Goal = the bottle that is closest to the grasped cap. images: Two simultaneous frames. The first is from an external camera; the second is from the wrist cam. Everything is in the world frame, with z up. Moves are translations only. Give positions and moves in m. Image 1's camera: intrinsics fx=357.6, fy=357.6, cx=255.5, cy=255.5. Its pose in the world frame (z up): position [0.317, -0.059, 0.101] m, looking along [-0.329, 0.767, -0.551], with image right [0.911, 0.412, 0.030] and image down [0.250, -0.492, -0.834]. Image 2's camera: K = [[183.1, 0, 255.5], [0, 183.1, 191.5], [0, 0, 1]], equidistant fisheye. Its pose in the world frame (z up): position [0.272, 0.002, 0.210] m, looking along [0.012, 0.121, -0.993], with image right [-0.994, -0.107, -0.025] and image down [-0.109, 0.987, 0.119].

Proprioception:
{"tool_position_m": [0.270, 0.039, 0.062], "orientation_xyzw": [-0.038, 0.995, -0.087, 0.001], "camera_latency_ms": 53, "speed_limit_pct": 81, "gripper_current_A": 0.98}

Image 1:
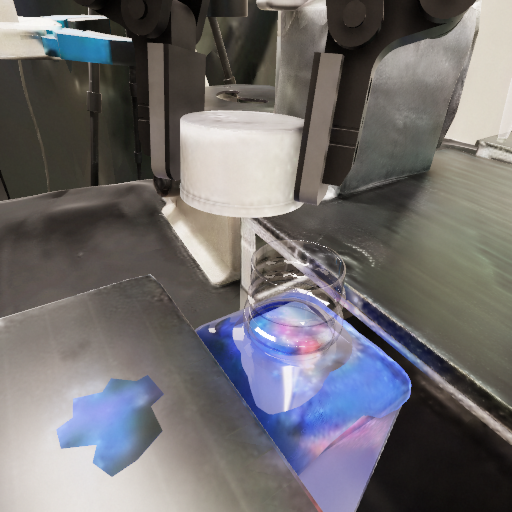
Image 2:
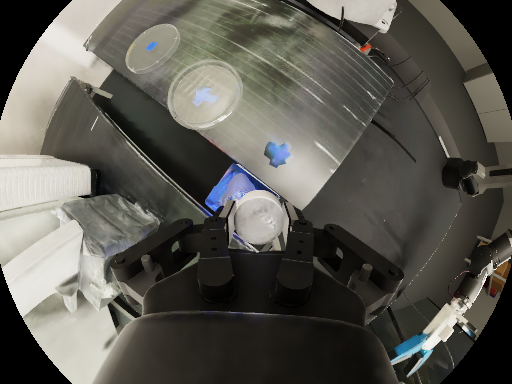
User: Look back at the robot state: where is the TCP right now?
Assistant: [0.270, 0.039, 0.062]
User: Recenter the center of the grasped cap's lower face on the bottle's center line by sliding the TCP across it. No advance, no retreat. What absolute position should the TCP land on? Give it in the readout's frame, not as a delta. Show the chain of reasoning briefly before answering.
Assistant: Now at [0.270, 0.039, 0.062]
Move by [0.020, 0.004, 0.000]
x: 0.270 + 0.020 = 0.290
y: 0.039 + 0.004 = 0.043
z: 0.062 + 0.000 = 0.062
Answer: [0.290, 0.043, 0.062]
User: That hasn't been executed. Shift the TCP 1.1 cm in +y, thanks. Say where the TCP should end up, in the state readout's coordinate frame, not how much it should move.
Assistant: [0.270, 0.050, 0.062]
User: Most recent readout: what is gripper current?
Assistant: 0.98 A
